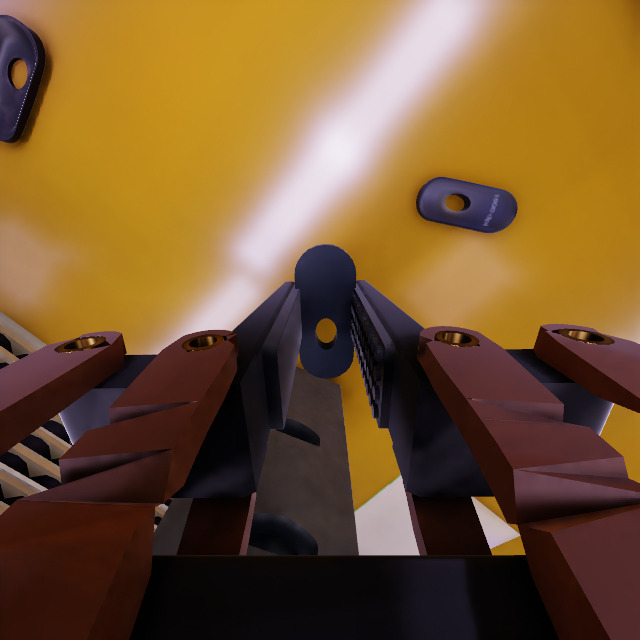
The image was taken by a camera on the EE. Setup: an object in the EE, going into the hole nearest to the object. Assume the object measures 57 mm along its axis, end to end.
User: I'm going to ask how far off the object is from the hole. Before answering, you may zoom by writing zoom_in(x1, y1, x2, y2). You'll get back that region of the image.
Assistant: zoom_in(170, 250, 460, 540)
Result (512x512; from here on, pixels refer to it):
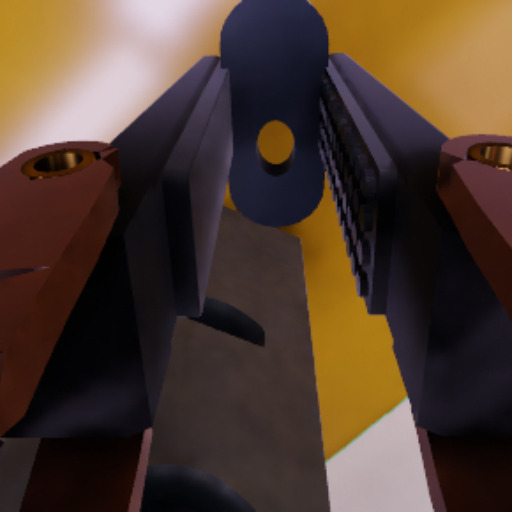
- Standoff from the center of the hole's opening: 35.7 mm
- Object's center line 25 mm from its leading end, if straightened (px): (322, 138)
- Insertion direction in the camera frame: [-0.43, 0.85, 0.29]
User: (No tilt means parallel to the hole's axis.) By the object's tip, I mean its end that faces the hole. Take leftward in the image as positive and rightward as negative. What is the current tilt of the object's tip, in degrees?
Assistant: -25°
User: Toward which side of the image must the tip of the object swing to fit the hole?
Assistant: Left
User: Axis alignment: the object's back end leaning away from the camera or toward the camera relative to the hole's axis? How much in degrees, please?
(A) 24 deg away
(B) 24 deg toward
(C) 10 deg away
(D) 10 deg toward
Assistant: D
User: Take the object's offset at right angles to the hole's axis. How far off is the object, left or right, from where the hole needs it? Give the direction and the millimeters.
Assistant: 0.8 mm right
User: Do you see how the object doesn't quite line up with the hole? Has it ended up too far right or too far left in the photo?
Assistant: It's ended up too far right.
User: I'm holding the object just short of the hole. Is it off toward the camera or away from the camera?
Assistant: It's off toward the camera.
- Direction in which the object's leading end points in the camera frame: [0.02, 0.93, 0.36]
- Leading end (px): (276, 220)
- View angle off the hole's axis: 50 deg
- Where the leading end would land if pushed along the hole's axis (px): (221, 321)
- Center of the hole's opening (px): (221, 315)
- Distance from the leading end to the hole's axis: 2.2 mm
